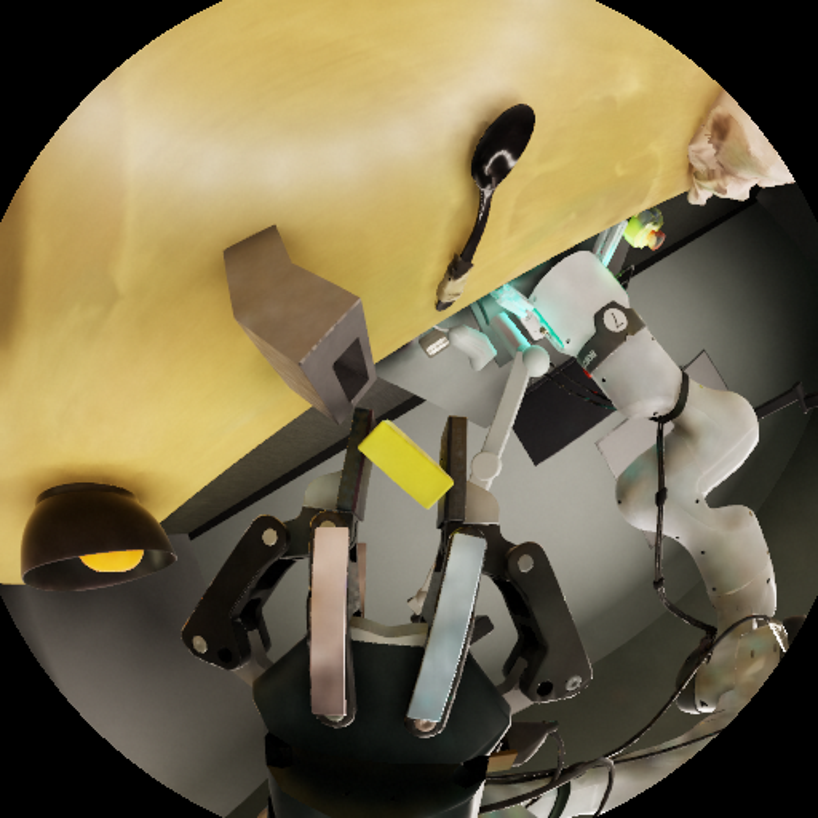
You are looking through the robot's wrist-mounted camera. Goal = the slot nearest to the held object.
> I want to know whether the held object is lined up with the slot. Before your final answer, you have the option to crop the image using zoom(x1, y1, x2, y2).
zoom(250, 250, 580, 580)
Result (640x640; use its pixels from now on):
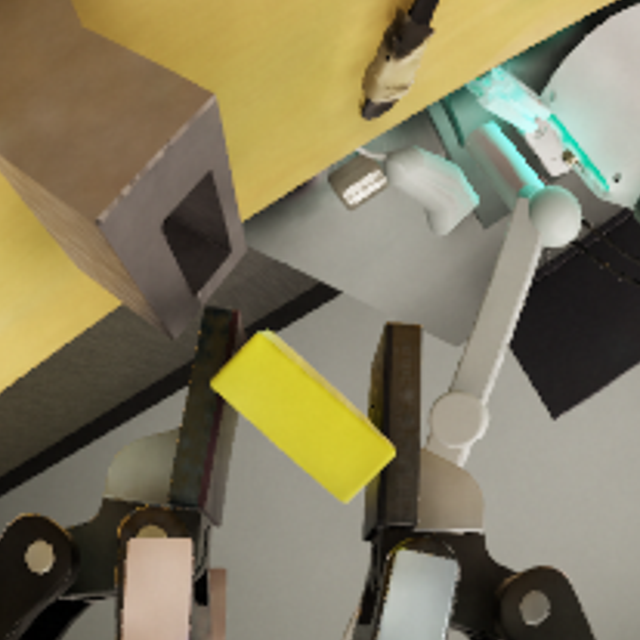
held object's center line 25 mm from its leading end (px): (347, 447)

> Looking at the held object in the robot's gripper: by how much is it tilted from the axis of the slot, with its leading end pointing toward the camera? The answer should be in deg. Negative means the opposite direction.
8

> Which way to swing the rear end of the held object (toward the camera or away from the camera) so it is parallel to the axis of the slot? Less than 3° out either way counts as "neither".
toward

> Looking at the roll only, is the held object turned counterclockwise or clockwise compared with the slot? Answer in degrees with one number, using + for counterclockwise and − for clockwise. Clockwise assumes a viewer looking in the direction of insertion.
14

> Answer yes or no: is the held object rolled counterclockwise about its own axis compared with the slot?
yes
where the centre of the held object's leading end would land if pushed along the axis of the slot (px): (153, 287)
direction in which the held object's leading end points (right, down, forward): [-0.73, -0.68, 0.05]

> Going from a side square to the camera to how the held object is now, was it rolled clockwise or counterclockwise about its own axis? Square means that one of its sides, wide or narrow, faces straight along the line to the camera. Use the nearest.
counterclockwise

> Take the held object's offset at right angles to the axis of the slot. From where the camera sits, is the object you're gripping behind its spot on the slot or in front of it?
In front

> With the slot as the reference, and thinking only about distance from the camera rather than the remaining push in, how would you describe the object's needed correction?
Further from the camera
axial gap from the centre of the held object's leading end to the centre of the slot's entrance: 21.1 mm
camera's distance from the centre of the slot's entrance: 11.8 cm
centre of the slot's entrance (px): (201, 240)
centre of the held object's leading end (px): (243, 351)

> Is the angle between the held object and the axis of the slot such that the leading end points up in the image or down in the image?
up

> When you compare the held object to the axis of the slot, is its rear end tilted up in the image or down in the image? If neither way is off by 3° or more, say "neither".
down
